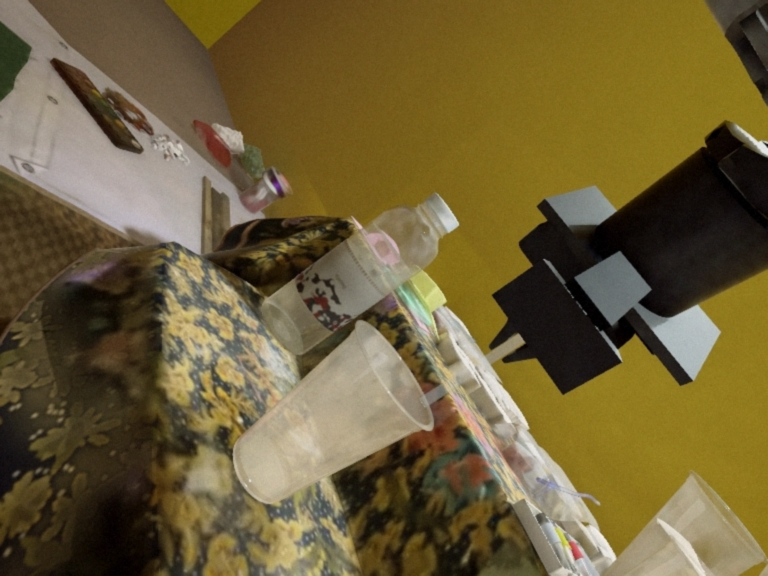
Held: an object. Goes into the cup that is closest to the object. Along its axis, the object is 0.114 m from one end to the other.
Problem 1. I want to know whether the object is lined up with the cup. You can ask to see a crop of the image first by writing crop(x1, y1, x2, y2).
crop(230, 266, 540, 576)
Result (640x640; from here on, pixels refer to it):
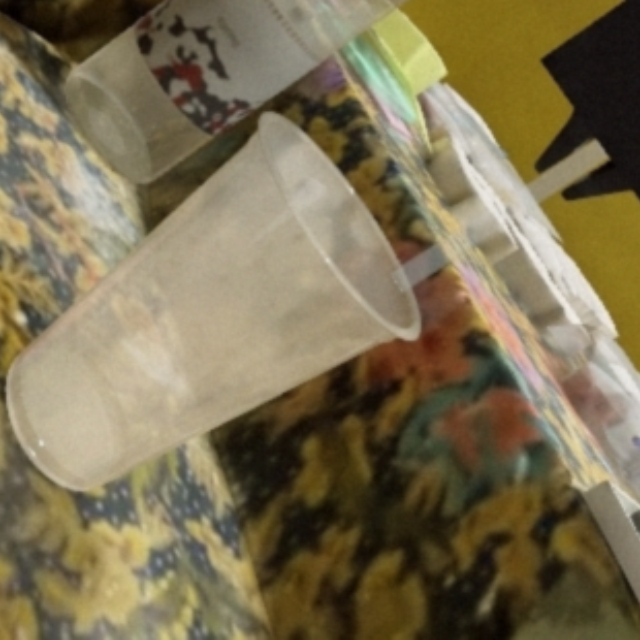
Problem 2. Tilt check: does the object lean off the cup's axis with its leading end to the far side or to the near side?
near side
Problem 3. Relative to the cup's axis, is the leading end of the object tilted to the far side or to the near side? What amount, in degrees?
24 degrees to the near side
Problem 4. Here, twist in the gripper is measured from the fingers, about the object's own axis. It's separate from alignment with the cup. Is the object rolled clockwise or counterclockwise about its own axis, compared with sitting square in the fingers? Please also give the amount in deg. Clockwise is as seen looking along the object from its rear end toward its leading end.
Unclear from this view: probably between 28 degrees clockwise and 13 degrees counterclockwise. A closer look or another angle would help.
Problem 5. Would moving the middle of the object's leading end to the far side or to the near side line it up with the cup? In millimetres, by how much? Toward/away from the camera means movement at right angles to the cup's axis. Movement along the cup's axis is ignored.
Unclear from this view: probably between 8.0 mm to the near side and 4.0 mm to the far side. I'd look again from closer, or from another side.
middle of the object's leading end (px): (396, 283)
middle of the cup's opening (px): (343, 219)
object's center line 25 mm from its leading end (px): (461, 240)
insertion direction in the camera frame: [-0.79, 0.59, 0.14]
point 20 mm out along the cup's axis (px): (395, 182)
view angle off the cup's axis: 77 degrees
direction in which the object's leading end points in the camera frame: [-0.84, 0.47, -0.26]
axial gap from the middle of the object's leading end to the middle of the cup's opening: 2.5 mm
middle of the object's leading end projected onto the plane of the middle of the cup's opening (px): (389, 288)
